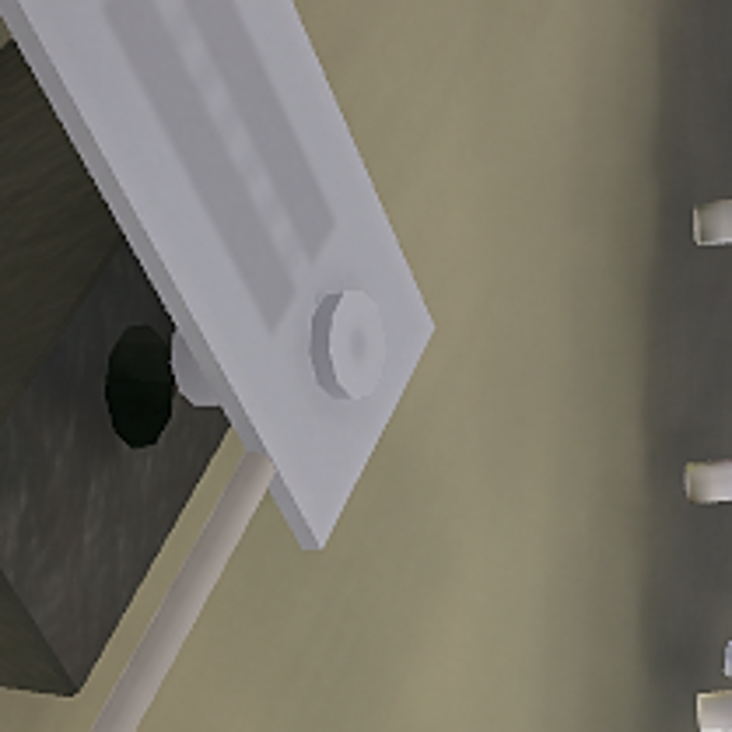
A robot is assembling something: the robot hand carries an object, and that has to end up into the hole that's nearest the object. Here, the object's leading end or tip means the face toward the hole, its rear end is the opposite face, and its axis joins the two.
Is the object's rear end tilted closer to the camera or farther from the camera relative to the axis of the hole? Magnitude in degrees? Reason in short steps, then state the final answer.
Leading end at [198, 358]
10 mm back along its center line: [331, 347]
If it were straight, that would be at [335, 357]
The difference has a component of 4.6 px closer to the camera
At about 7.67 px/mm, that's 4.6 / 7.67 = 0.6 mm
Its rear end leans asin(0.6 / 10) = 3° that way, so its leading end points farther from the camera
=> 3° closer
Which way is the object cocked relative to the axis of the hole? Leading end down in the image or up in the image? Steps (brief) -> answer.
Leading end at [198, 358]
10 mm back along its center line: [331, 347]
If it were straight, that would be at [335, 357]
The difference has a component of 10.9 px up in the image
At about 16.58 px/mm, that's 10.9 / 16.58 = 0.7 mm
Its rear end leans asin(0.7 / 10) = 4° that way, so its leading end points down in the image
=> down
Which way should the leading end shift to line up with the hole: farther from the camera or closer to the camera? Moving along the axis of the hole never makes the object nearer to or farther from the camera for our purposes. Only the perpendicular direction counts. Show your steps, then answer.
Leading end at [198, 358], hole at [140, 387]
Gap along the axis ≈ 3.1 mm
Pushed straight in, it lands at [158, 358]
Its miss has a component of 17.6 px farther from the camera
Scale that way ≈ 8.47 px/mm
Offset = 17.6 / 8.47 = 2.1 mm
=> closer
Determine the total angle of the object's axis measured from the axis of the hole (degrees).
5
